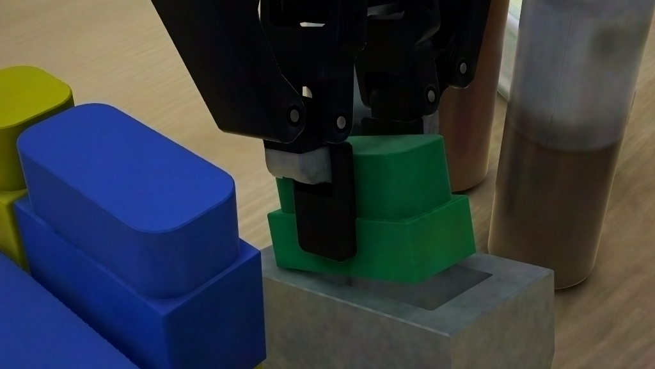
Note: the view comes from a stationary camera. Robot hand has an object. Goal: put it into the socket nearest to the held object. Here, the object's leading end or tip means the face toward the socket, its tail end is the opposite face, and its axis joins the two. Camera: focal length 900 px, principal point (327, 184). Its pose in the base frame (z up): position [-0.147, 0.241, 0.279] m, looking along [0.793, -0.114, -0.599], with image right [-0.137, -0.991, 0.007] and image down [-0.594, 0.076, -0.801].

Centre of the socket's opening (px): (384, 269)
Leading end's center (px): (372, 259)
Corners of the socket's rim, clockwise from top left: (282, 265), (346, 236), (494, 274), (431, 311)
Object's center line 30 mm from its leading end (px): (357, 171)
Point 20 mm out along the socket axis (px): (380, 213)
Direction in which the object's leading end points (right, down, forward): [0.17, 0.97, 0.19]
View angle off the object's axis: 74°
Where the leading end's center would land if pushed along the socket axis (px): (373, 272)
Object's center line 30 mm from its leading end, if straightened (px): (366, 172)
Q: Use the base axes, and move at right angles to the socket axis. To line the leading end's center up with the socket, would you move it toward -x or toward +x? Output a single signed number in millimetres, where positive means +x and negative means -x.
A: 0.9
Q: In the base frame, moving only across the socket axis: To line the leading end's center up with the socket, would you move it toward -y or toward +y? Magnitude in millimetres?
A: -y, 3.9 mm
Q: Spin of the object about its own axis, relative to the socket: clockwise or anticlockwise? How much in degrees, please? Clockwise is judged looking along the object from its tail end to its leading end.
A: 0°
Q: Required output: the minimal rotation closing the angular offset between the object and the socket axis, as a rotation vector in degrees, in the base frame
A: [4, -6, -1]
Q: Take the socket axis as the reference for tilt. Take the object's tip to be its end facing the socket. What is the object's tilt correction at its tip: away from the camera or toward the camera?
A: The tip needs 6° away from the camera.
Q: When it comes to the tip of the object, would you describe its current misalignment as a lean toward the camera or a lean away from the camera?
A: Toward
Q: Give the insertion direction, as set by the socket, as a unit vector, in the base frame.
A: [-0.34, -0.04, -0.94]
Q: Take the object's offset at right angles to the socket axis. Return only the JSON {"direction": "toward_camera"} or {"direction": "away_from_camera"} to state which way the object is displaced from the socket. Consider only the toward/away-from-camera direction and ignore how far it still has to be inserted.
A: {"direction": "toward_camera"}
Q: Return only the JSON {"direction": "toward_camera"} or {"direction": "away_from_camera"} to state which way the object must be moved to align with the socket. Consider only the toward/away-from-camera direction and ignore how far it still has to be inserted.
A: {"direction": "away_from_camera"}
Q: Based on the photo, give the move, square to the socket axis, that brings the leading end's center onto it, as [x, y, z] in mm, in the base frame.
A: [0.9, -3.9, -0.2]
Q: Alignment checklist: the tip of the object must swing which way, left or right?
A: left
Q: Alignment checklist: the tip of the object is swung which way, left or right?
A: right
